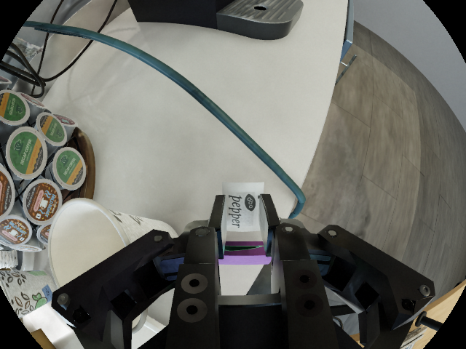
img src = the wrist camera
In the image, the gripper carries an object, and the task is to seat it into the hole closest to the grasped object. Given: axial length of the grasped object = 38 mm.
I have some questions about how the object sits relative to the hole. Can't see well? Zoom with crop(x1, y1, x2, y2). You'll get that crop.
crop(180, 180, 290, 290)
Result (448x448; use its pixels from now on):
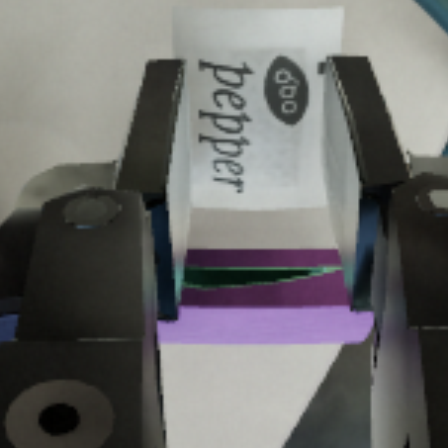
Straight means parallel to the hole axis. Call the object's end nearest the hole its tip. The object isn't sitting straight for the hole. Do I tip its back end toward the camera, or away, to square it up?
Toward
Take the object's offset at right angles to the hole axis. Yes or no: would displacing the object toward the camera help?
Yes
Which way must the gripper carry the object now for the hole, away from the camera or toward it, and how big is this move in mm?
Toward the camera, 12 mm.
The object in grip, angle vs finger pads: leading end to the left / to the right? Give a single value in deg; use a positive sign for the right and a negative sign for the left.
-1
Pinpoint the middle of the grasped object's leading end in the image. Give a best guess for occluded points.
x=253, y=207
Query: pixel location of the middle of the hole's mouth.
x=247, y=278
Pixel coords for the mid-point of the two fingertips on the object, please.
x=256, y=111
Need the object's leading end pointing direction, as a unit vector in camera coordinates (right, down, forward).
[0.00, 0.95, 0.32]
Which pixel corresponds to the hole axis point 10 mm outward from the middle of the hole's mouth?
x=248, y=257
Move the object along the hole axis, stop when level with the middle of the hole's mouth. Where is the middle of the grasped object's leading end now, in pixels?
x=252, y=217
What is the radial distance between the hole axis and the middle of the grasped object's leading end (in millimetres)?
12 mm
